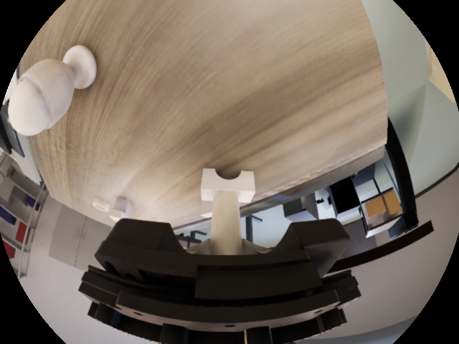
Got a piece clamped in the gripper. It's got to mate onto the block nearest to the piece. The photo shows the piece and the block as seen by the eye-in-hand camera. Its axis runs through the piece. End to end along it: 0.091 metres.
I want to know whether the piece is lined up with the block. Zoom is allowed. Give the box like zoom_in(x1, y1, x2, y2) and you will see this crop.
zoom_in(180, 180, 280, 280)
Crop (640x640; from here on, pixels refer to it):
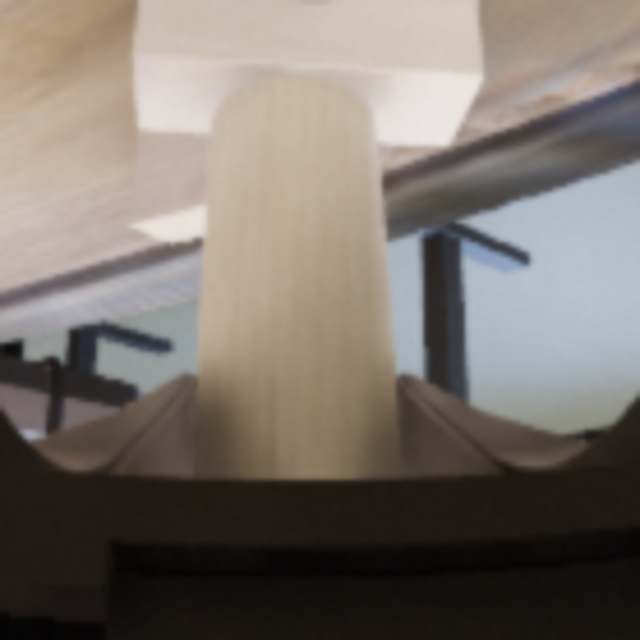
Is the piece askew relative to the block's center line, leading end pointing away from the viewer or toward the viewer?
Away
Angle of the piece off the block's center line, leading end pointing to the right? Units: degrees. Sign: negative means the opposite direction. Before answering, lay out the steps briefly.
Leading end at (293, 132)
50 mm back along its center line: (295, 375)
If it were straight, that would be at (288, 403)
The difference has a component of 6.9 px to the right
At about 6.43 px/mm, that's 6.9 / 6.43 = 1.1 mm
Its rear end leans asin(1.1 / 50) = 1° that way, so its leading end points to the left
Answer: -1
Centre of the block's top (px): (302, 107)
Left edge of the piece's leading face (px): (210, 131)
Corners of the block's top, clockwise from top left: (129, 56), (486, 77), (450, 148), (137, 131)
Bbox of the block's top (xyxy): [129, 56, 486, 148]
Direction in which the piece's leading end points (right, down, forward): [-0.02, -0.62, 0.78]
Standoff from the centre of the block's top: 5.2 mm
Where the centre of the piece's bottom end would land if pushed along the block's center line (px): (294, 107)
